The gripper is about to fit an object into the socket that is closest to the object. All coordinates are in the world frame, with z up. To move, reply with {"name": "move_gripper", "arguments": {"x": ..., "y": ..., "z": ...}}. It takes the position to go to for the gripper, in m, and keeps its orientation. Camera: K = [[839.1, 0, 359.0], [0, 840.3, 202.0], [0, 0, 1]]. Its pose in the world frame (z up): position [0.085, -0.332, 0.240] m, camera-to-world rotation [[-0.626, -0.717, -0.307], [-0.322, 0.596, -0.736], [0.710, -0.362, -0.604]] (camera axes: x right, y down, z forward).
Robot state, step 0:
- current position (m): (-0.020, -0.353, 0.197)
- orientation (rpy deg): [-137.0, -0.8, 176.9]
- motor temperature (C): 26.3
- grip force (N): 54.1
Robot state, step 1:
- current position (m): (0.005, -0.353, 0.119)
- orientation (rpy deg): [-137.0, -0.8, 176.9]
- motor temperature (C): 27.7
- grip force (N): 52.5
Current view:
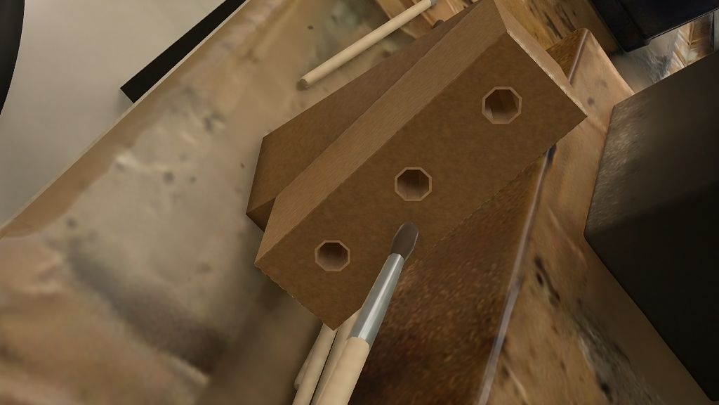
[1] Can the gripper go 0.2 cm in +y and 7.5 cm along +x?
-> {"name": "move_gripper", "arguments": {"x": 0.080, "y": -0.351, "z": 0.119}}
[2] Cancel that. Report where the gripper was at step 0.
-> (-0.020, -0.353, 0.197)
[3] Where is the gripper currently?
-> (0.005, -0.353, 0.119)
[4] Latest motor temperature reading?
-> 27.7 C
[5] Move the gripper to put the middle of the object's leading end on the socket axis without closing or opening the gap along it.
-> {"name": "move_gripper", "arguments": {"x": 0.005, "y": -0.353, "z": 0.119}}
